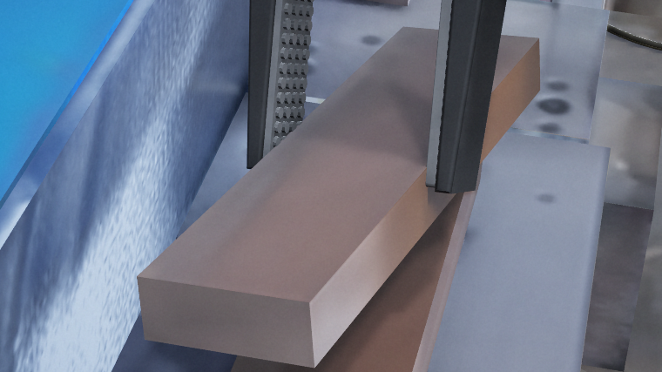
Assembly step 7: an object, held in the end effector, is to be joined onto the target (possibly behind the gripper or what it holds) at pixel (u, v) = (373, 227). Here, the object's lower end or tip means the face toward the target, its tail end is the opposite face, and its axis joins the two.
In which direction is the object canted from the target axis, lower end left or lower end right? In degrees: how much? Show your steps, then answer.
Lower end at (367, 198)
10 mm back along its center line: (365, 166)
If it were straight, that would be at (370, 168)
The difference has a component of 4.7 px left
At about 3.65 px/mm, that's 4.7 / 3.65 = 1.3 mm
Its tail end leans asin(1.3 / 10) = 7° that way, so its lower end points right
Answer: 7° right
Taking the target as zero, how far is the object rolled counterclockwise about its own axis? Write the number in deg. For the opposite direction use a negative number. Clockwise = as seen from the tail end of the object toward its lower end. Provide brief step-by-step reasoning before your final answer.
Across its lower end, its midline runs from (293, 189) to (444, 208)
Matched to the target, that would run from (288, 196) to (448, 201)
So it's rolled about 11° clockwise
Answer: -11
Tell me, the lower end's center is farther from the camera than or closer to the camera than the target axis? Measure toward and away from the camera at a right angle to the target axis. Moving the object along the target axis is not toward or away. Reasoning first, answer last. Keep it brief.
Lower end at (367, 198), target at (373, 227)
Gap along the axis ≈ 17.6 mm
Pushed straight on, it lands at (363, 250)
Its miss has a component of 23.9 px closer to the camera
Scale that way ≈ 2.03 px/mm
Offset = 23.9 / 2.03 = 11.8 mm
Answer: Closer
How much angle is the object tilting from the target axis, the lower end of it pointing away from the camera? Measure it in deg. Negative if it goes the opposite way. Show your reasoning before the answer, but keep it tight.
Lower end at (367, 198)
10 mm back along its center line: (365, 166)
If it were straight, that would be at (370, 168)
The difference has a component of 2.9 px farther from the camera
At about 1.99 px/mm, that's 2.9 / 1.99 = 1.5 mm
Its tail end leans asin(1.5 / 10) = 9° that way, so its lower end points closer to the camera
Answer: -9
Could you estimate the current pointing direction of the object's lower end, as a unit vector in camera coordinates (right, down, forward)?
[0.07, 0.90, 0.42]
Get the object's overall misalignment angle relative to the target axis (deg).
11
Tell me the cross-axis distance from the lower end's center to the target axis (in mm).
12.0
